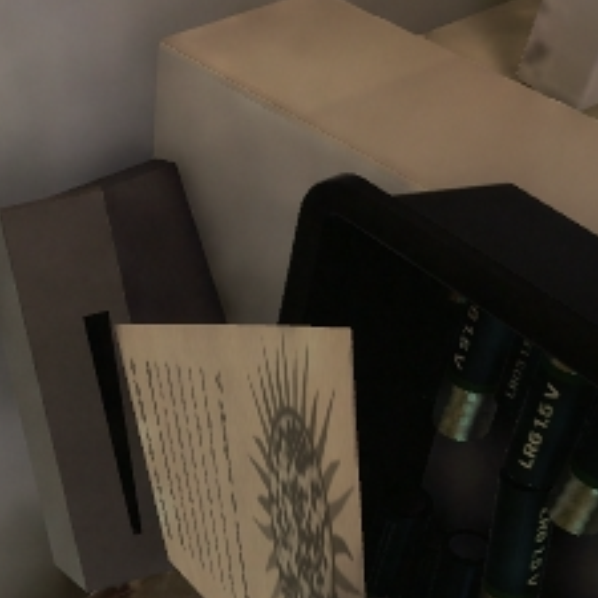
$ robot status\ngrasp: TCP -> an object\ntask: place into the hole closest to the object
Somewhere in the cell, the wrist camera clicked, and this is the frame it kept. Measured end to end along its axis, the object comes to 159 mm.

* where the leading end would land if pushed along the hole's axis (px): (92, 428)
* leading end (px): (142, 443)
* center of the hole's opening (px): (112, 426)
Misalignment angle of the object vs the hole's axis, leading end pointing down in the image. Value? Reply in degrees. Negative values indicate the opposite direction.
-0.8
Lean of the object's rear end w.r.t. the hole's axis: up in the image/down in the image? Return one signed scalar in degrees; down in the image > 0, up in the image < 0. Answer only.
0.8
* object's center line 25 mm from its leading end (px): (161, 455)
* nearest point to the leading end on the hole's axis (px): (167, 441)
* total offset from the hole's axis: 0.53 cm
